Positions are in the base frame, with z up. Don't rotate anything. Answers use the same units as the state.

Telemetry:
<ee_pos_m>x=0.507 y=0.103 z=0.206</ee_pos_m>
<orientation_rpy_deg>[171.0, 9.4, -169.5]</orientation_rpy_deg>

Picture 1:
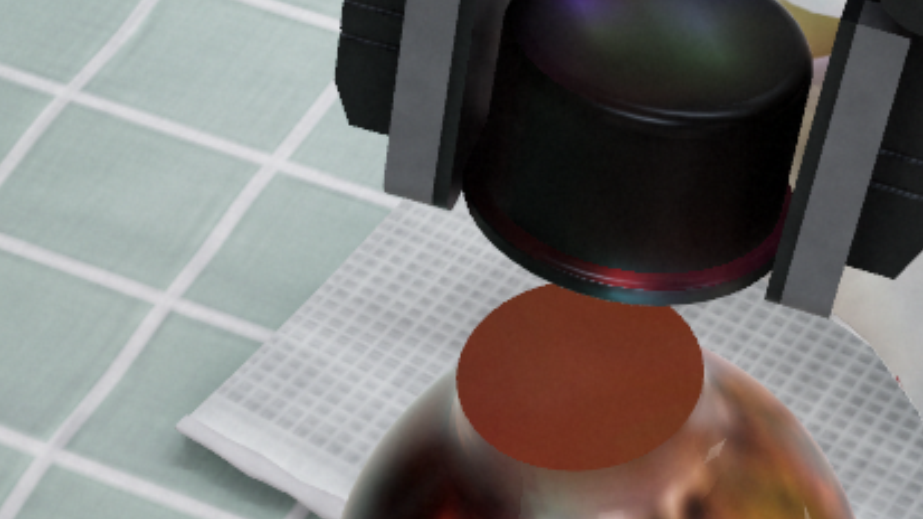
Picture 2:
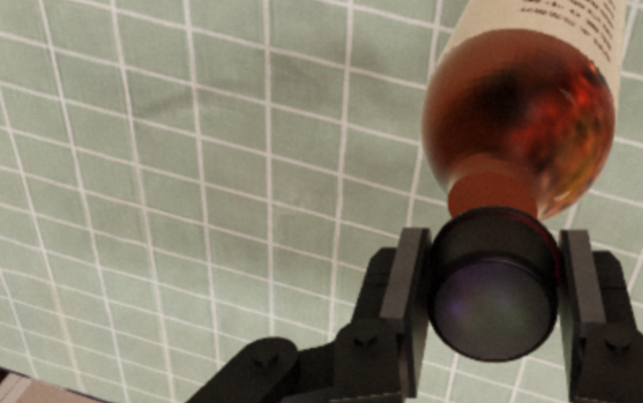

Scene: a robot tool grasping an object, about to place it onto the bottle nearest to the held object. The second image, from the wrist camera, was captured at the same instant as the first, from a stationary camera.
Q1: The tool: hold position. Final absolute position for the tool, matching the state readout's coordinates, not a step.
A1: x=0.507 y=0.103 z=0.206
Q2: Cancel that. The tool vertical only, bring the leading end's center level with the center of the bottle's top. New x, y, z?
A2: x=0.507 y=0.103 z=0.182
